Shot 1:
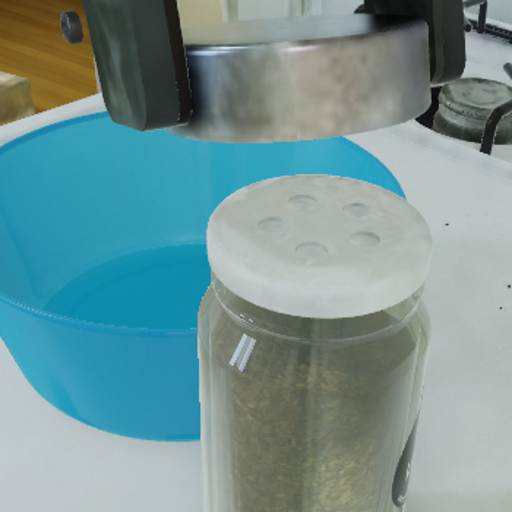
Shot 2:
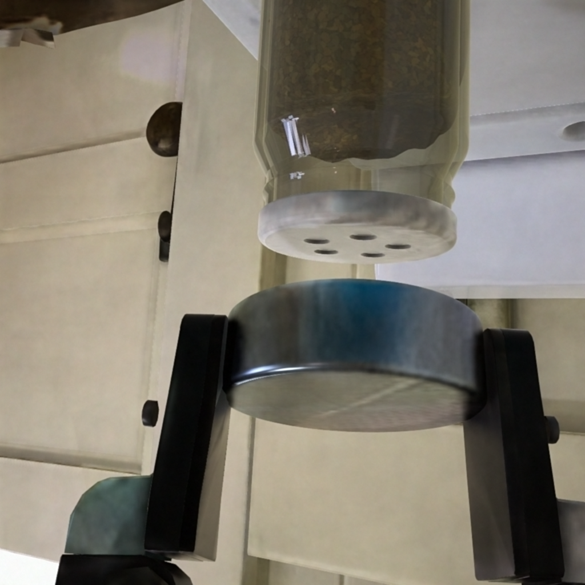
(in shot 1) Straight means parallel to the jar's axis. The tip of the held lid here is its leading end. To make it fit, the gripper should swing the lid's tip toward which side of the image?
Left
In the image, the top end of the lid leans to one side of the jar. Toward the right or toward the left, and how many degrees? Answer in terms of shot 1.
Toward the left, 8°
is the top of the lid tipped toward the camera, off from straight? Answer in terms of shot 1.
no
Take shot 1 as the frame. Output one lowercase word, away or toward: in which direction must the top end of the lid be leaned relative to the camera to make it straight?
toward
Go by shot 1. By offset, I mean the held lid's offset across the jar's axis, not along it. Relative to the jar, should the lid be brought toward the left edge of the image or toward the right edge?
It should be brought toward the right edge.
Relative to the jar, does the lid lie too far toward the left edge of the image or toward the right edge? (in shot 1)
It lies too far toward the left edge.
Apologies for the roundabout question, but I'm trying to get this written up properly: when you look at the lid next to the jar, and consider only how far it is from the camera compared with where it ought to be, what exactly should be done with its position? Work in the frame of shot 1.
Move it closer to the camera
